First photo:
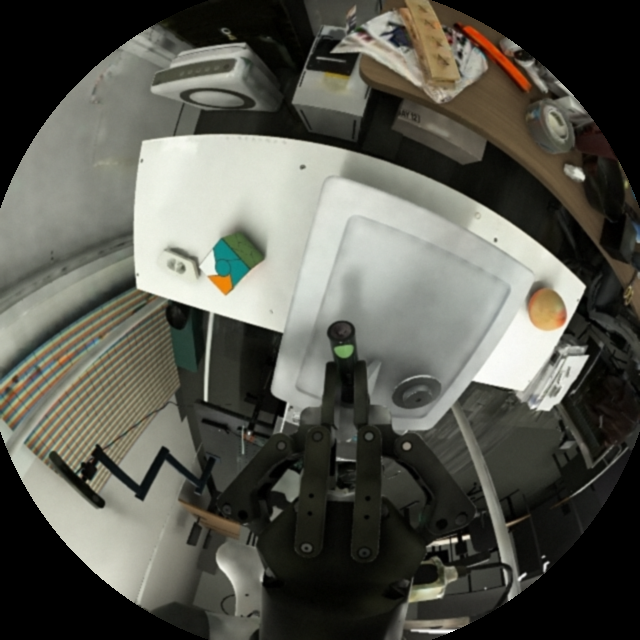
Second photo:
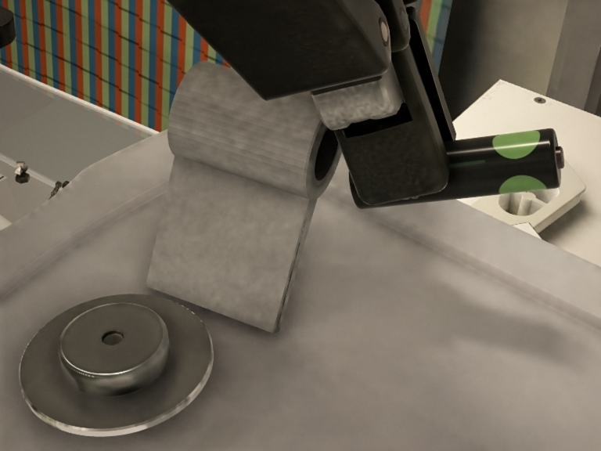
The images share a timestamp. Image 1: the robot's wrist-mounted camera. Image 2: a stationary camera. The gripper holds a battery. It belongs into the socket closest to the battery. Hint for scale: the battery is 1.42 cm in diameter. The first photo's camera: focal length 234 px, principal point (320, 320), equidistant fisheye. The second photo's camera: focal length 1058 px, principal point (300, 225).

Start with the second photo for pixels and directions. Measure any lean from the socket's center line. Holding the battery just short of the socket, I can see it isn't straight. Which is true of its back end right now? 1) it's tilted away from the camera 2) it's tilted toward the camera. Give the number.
2
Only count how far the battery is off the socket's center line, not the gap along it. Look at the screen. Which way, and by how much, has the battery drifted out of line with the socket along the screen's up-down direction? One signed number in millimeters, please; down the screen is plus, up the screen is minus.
+5.1 mm
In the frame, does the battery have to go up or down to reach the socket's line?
It has to go up in the frame.
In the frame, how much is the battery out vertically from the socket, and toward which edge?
5.1 mm, toward the bottom edge
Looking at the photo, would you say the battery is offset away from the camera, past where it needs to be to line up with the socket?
Yes
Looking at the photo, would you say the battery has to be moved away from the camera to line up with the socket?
No
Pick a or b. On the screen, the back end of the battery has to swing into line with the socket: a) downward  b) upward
a
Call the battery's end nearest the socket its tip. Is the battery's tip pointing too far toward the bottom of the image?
Yes
